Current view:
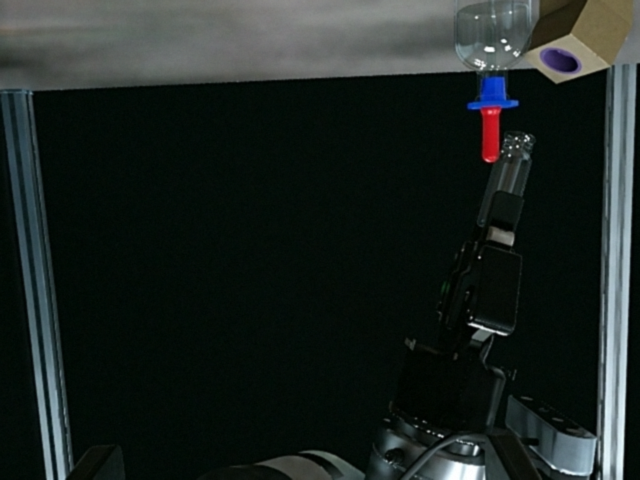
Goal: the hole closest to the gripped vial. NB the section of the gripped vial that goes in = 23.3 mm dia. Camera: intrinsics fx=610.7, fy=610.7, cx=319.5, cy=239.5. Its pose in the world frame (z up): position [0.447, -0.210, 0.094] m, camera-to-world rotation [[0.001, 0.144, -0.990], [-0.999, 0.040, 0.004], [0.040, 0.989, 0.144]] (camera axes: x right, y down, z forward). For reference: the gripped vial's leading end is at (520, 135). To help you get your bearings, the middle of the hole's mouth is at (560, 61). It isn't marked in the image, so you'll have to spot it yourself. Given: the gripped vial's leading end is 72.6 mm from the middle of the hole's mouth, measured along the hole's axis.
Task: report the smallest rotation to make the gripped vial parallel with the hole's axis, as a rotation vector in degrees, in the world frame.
[-13, 4, 1]

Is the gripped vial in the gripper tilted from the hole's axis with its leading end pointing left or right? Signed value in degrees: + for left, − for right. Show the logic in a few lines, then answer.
Leading end at (520, 135)
30 mm back along its center line: (509, 173)
If it were straight, that would be at (502, 169)
The difference has a component of 8.4 px right
At about 1.35 px/mm, that's 8.4 / 1.35 = 6.2 mm
Its tail end leans asin(6.2 / 30) = 12° that way, so its leading end points left
=> 12

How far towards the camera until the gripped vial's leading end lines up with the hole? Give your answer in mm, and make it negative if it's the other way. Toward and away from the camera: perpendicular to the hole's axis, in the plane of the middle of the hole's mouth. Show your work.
Leading end at (520, 135), hole at (560, 61)
Gap along the axis ≈ 72.6 mm
Pushed straight in, it lands at (562, 56)
Its miss has a component of 5.6 px towards the camera
Scale that way ≈ 0.7 px/mm
Offset = 5.6 / 0.7 = 8.0 mm
=> -8.0

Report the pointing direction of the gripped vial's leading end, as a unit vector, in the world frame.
[-0.18, -0.32, -0.93]

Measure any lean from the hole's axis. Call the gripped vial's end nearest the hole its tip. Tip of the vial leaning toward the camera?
Yes

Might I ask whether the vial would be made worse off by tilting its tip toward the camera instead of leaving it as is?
Yes
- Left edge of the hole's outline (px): (543, 54)
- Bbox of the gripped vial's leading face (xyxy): [504, 130, 535, 141]
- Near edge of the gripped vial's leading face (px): (522, 131)
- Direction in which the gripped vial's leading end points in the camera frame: [0.28, -0.96, 0.04]
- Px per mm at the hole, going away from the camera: 0.7
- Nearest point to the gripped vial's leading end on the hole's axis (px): (518, 139)
